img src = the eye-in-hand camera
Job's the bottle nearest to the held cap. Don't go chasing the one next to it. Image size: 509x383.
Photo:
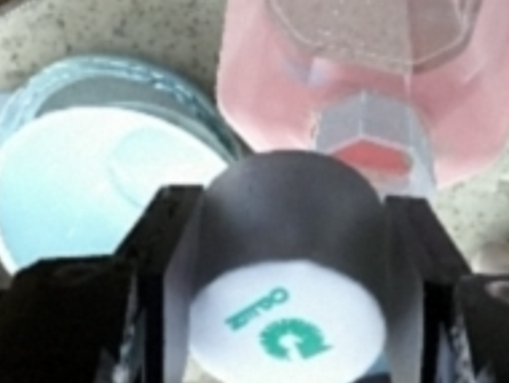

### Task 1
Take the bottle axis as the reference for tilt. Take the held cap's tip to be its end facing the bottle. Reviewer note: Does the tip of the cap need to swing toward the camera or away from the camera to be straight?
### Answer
The tip needs to swing 3.7° away from the camera.
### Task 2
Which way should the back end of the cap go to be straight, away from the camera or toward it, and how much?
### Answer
Toward the camera, 3.7 degrees.
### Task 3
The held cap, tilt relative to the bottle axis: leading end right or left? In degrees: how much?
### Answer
Left, 5.7 deg
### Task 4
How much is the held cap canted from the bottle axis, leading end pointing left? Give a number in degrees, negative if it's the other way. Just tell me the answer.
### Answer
+5.7
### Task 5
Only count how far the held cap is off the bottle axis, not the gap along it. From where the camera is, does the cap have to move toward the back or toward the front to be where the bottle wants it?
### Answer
back
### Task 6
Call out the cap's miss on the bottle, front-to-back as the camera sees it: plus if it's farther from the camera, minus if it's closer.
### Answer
-4.4 mm
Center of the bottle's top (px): (367,192)
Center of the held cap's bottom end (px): (290,225)
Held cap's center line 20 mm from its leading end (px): (287,316)
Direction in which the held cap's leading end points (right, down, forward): [0.00, -0.50, 0.87]
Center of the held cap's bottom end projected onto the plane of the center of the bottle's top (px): (302,166)
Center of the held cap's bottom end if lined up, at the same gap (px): (365,255)
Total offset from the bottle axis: 14.2 mm
